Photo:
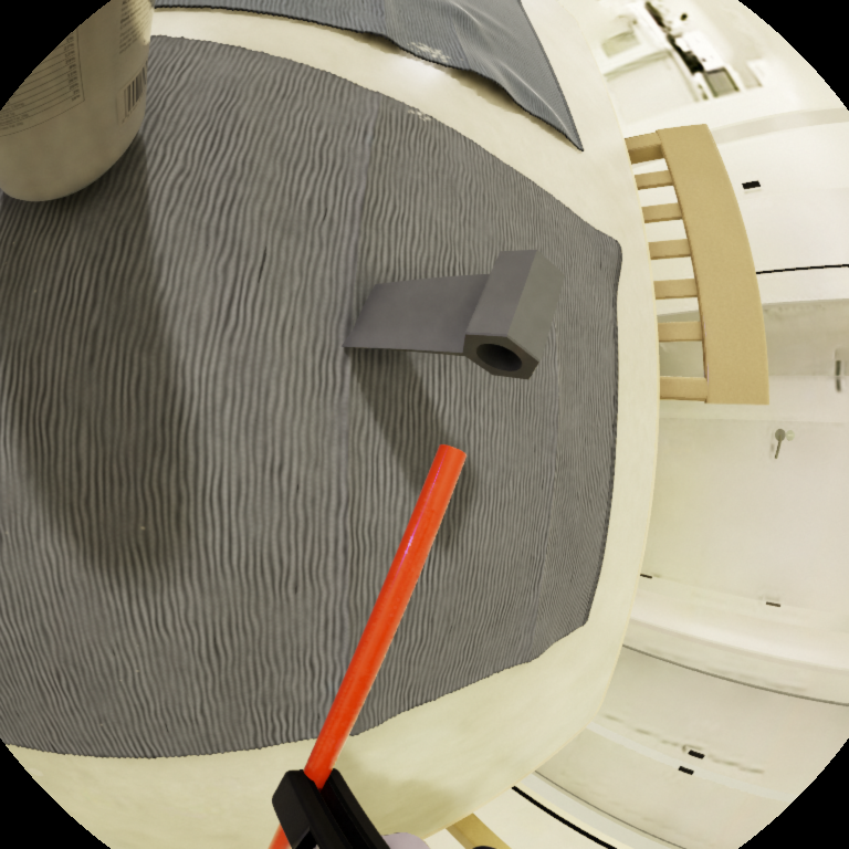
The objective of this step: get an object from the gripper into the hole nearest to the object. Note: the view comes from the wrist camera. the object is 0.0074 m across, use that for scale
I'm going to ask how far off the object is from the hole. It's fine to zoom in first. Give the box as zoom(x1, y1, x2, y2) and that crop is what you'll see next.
zoom(300, 330, 610, 640)
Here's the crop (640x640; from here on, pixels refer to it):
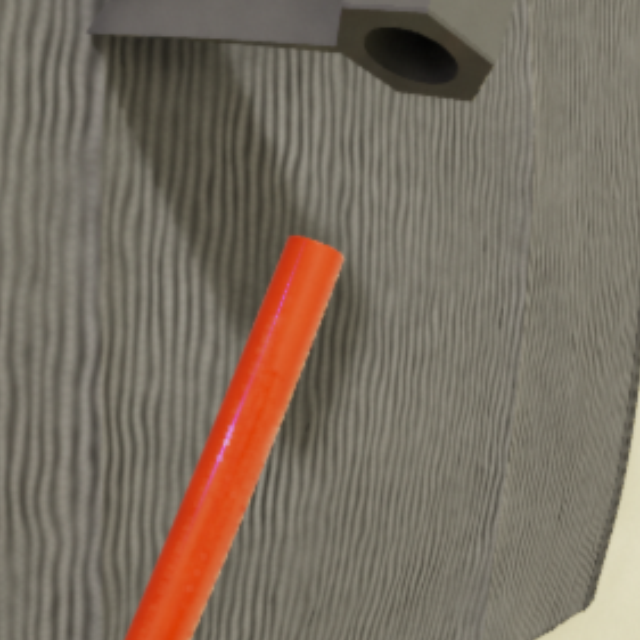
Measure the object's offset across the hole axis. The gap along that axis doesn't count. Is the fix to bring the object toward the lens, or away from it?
Toward the lens, 4 mm.
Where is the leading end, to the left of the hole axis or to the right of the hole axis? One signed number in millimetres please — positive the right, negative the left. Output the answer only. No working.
-2
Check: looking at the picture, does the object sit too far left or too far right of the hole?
Too far left
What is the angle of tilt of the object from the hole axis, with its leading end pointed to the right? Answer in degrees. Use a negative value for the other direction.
-1
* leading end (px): (316, 247)
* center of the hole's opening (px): (410, 56)
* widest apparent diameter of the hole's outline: 100 px
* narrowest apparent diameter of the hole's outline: 47 px
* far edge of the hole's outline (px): (402, 77)
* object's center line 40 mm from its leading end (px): (193, 554)
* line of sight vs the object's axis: 78°
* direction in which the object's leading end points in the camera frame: [0.37, -0.90, 0.25]
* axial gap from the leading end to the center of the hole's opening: 27 mm
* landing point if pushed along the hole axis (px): (389, 62)
